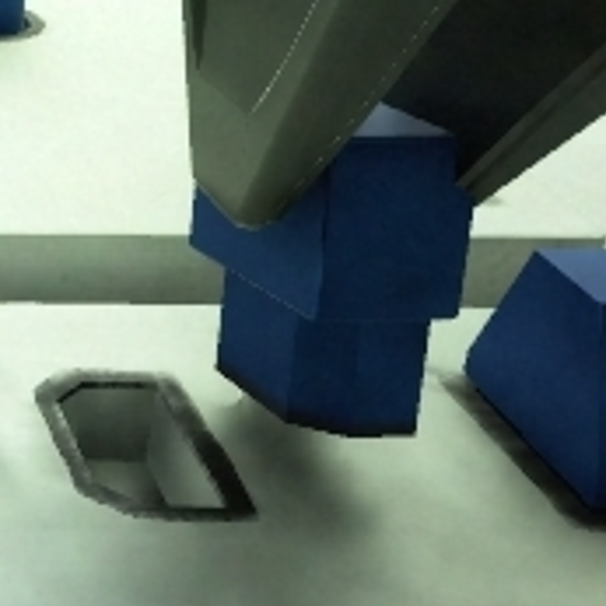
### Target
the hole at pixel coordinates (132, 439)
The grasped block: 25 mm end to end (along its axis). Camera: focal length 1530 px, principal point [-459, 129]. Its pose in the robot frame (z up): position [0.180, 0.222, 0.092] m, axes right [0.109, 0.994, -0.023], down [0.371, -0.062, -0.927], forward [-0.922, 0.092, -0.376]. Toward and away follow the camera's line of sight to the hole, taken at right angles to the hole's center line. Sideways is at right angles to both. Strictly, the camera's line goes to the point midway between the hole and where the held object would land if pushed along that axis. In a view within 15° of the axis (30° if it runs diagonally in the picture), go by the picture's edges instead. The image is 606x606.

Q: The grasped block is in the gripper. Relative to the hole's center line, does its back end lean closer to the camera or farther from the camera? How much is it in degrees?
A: 9° farther
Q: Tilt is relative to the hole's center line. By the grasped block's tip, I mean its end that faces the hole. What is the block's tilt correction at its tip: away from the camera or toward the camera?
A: The tip needs 9° away from the camera.
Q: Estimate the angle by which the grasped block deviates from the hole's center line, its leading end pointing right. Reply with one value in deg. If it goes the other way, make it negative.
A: +3
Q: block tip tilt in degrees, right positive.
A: 3
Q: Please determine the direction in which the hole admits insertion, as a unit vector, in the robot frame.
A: [0.00, 0.00, -1.00]
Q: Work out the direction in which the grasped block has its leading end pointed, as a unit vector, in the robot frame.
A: [0.16, -0.05, -0.99]
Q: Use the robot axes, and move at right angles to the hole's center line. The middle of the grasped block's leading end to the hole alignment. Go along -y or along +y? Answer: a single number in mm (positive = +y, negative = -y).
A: -13.4
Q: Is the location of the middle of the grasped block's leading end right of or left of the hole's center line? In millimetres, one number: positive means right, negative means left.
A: +12.4
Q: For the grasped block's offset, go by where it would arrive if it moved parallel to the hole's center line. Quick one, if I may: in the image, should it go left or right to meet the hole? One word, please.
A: left
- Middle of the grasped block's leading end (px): [299, 394]
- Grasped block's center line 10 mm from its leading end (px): [312, 283]
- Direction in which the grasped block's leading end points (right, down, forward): [0.00, 0.98, 0.22]
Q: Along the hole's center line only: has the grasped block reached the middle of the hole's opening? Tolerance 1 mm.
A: No
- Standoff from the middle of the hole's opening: 4.8 mm
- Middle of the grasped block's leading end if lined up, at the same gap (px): [138, 392]
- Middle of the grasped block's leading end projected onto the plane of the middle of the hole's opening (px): [290, 441]
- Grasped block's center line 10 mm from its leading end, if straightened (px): [319, 291]
